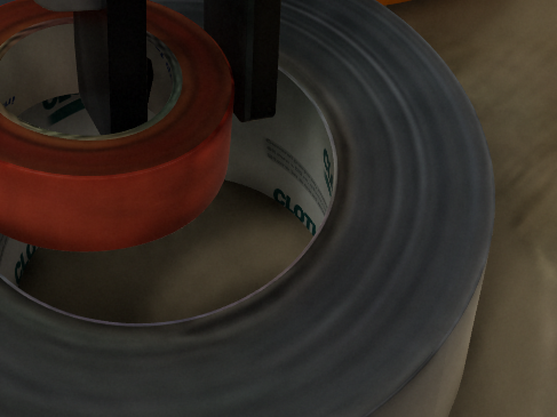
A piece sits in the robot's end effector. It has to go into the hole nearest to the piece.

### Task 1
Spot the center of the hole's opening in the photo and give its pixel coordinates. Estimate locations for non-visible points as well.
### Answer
[152, 163]
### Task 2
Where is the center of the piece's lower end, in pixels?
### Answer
[88, 148]
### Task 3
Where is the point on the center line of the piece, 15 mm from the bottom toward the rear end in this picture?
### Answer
[88, 89]
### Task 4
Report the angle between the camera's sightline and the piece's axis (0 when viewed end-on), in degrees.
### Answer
46°
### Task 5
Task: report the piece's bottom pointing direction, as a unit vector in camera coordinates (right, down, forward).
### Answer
[-0.17, 0.72, 0.67]
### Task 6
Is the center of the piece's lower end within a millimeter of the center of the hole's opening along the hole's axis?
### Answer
no
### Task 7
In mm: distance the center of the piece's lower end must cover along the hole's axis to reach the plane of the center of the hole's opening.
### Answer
10.6 mm
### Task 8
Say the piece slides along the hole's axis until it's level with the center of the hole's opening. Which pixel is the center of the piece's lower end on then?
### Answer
[96, 182]
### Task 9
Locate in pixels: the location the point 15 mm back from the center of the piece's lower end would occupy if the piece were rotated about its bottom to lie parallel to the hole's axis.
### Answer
[76, 94]
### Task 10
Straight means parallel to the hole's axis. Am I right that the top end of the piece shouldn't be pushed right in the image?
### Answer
Yes
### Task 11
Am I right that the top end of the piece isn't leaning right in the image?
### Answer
No
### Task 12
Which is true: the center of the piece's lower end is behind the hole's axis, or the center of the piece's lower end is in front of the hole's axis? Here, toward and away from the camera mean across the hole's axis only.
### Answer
in front
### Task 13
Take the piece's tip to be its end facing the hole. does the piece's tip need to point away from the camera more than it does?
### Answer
yes
